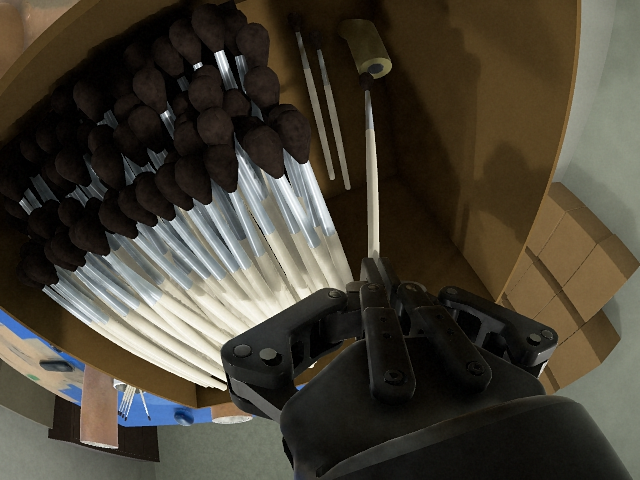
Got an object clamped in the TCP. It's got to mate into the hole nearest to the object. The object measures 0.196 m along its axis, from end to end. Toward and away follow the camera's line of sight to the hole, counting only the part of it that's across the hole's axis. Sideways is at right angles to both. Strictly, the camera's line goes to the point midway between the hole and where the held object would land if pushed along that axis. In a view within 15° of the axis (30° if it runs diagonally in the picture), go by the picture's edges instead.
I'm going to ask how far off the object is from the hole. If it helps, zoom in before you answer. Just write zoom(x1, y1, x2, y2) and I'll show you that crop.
zoom(330, 40, 430, 140)
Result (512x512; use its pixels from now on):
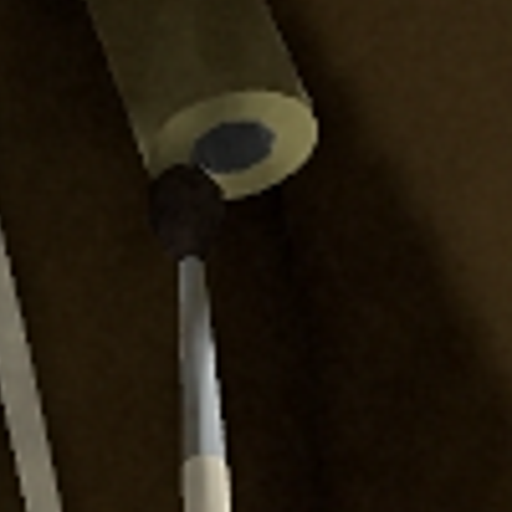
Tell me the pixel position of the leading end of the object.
[183, 176]
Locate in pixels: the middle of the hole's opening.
[233, 147]
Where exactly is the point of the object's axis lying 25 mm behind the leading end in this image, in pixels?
[192, 289]
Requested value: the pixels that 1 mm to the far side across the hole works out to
3.6
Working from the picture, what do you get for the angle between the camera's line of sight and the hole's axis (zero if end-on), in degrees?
53.0
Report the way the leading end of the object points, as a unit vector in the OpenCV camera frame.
[0.03, -0.98, 0.19]
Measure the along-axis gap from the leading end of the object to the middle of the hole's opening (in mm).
3.7
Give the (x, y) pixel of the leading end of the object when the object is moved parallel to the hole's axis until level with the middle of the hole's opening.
[177, 159]
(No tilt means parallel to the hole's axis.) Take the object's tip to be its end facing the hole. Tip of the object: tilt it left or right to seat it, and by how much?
Left by 9.9°
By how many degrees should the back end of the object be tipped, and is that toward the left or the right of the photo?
9.9°, toward the right.
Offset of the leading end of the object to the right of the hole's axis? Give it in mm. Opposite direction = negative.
-9.2
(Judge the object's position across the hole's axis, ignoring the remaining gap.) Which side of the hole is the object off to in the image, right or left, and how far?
Left, 9.2 mm
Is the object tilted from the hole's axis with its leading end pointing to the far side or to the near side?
far side
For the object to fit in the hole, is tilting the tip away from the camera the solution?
No
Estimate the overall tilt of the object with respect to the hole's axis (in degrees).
13.8
